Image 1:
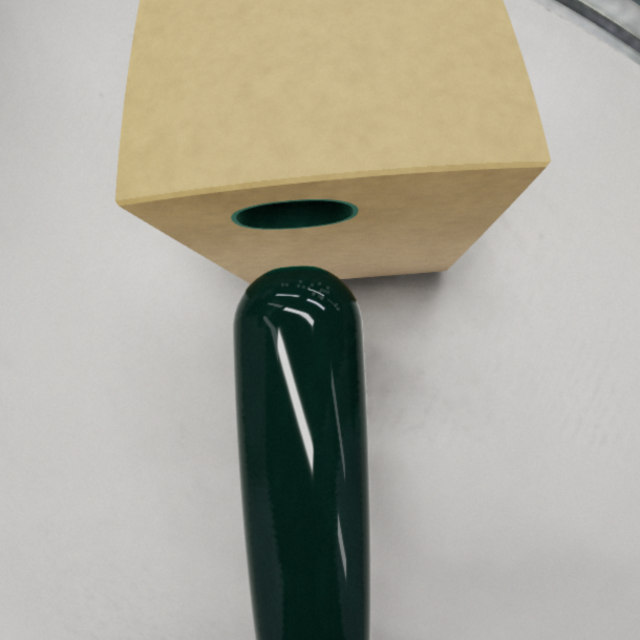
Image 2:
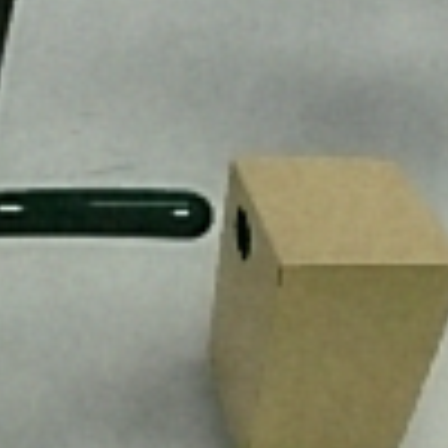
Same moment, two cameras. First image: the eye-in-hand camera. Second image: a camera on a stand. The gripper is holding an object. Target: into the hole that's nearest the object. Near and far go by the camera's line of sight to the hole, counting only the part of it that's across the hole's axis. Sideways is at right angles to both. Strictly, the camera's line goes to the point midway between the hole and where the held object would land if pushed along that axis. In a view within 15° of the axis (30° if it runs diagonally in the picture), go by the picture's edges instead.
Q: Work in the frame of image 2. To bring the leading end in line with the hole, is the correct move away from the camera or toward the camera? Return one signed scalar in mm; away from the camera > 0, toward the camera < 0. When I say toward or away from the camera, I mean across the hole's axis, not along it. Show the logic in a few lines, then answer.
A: Image 2: leading end at (212,216), hole at (242,234)
Image 1: leading end at (295,269), hole at (294,215)
Let g be the gap along the axis, d the offset away from image 2's camera, and s the offset downward in image 2
s ≈ -4.6 mm
In image 2 it looks 7.0 mm out along the axis: 0.97 g + 0.25 d = 7.0
In image 1 it looks -0.3 mm across the axis (right is positive): -0.76 d + 0.65 s = -0.3
Solving: g = 8.1 mm, d = -3.5 mm
Answer: +3.5

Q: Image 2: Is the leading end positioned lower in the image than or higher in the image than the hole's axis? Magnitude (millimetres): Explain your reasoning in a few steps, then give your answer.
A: Leading end at (212,216), hole at (242,234)
Gap along the axis ≈ 8.1 mm
Pushed straight in, it lands at (245,215)
Its miss has a component of 18.7 px up in the image
Scale that way ≈ 4.05 px/mm
Offset = 18.7 / 4.05 = 4.6 mm
Answer: higher, 4.6 mm

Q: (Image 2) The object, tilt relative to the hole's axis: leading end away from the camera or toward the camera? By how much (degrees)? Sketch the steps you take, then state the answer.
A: If it were straight, the object would be seen about 78° from end-on
It's seen about 75° from end-on
Its tail end leans 78 - 75 = 3° toward the camera, so its leading end points away from the camera
Answer: away, 3°
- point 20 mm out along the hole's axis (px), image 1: (303,372)
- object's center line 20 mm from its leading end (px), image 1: (302,448)
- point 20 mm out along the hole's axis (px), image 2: (160,237)
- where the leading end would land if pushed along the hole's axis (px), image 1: (291,201)

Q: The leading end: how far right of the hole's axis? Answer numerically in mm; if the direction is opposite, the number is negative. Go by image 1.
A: -0.3

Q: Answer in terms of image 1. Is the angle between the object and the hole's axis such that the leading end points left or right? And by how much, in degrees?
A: right, 1°

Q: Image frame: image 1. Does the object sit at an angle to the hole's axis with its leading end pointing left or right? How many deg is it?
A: right, 1°
